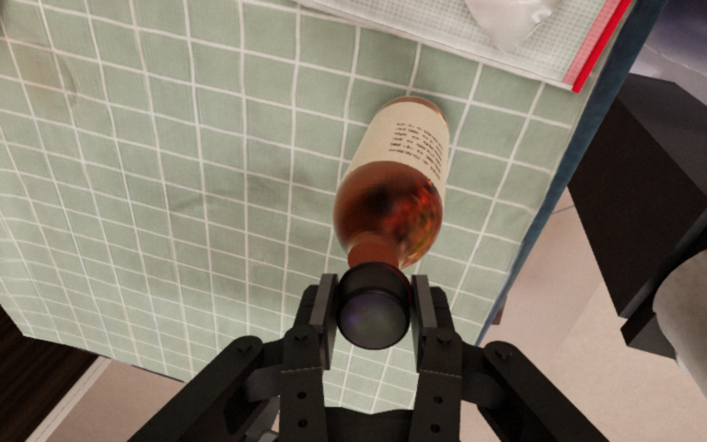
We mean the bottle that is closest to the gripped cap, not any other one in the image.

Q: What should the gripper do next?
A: Swing the gripped cap's rear end 5° left and 14° away from the camera, pivoting on its leading end. Shift the gripped cap 4.6 mm left and 4.2 mm away from the camera. Then guide it straight on.
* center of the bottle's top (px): (372,263)
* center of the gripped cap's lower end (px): (374,293)
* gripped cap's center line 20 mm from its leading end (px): (372,320)
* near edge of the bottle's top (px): (378,243)
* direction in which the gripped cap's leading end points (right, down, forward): [0.08, -0.37, 0.93]
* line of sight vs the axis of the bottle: 42°
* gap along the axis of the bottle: 24.5 mm
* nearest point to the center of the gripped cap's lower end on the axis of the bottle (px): (363,297)
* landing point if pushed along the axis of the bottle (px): (383,259)
